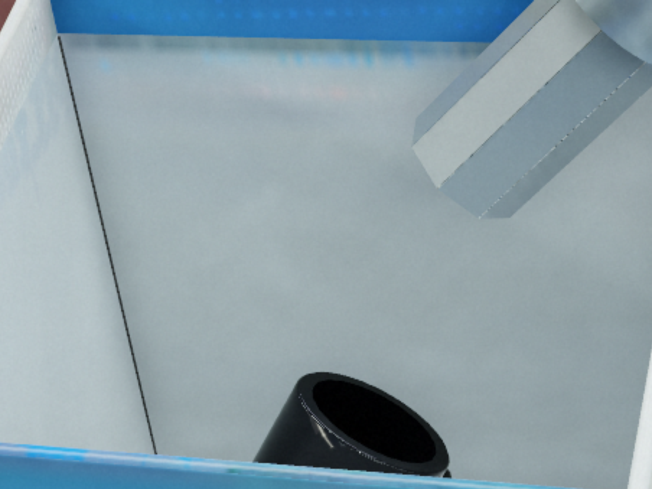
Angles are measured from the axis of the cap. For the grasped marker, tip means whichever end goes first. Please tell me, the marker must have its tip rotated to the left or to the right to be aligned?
To the right.
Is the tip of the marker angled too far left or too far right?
Too far left
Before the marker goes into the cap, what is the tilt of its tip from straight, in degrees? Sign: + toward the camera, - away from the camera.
-12°
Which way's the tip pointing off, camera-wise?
Away from the camera.
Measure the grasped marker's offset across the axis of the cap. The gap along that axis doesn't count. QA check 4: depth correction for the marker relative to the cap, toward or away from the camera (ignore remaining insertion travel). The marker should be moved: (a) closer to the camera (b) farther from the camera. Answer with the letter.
b
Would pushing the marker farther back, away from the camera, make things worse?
No
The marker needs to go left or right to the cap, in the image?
Right
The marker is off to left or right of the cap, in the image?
Left
